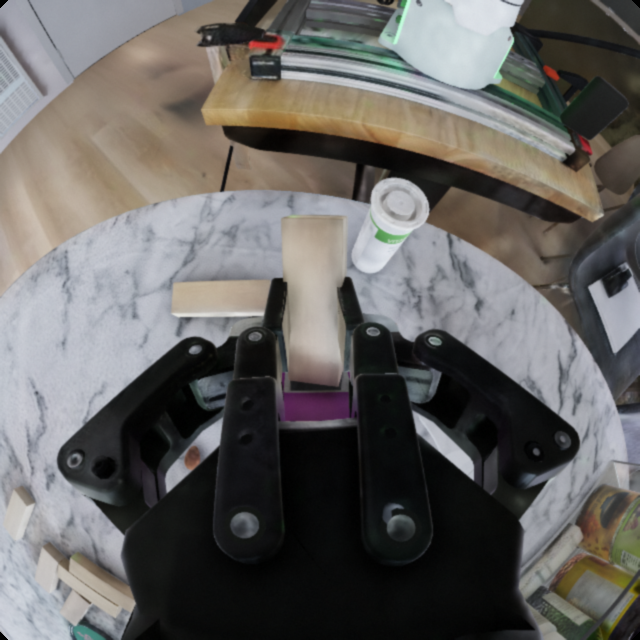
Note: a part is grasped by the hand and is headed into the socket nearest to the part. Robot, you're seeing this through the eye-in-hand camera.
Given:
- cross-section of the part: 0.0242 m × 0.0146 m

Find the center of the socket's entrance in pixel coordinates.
(317, 380)
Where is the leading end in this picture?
(316, 375)
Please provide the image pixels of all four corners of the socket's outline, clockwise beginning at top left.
(289, 371), (342, 371), (347, 390), (289, 390)
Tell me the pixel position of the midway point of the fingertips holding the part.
(311, 295)
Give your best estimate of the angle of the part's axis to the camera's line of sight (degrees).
55 deg
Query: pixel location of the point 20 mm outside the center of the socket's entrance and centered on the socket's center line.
(318, 344)
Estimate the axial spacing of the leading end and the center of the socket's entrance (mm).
5 mm
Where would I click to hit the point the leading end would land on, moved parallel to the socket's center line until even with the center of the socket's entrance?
(316, 384)
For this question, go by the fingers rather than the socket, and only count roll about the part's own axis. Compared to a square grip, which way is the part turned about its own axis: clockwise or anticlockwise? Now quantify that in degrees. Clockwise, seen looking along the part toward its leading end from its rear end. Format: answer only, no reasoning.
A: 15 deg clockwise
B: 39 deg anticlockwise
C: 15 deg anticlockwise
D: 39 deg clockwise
A
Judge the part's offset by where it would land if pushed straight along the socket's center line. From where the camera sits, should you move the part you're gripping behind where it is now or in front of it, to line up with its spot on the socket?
Behind
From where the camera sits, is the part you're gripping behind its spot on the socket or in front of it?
In front
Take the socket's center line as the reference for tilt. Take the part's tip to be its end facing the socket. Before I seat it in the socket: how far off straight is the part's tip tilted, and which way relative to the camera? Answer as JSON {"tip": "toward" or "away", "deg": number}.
{"tip": "away", "deg": 4}
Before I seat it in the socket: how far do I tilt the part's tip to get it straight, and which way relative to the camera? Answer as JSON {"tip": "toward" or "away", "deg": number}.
{"tip": "toward", "deg": 4}
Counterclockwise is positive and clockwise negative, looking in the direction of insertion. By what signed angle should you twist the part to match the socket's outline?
+16°
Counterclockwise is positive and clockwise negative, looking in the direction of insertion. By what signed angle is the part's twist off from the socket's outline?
-16°
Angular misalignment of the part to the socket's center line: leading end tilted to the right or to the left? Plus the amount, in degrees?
Right, 1 deg
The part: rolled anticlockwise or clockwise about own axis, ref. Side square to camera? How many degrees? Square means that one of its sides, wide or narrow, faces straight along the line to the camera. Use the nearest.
Clockwise, 13 deg
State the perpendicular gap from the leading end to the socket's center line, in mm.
4 mm
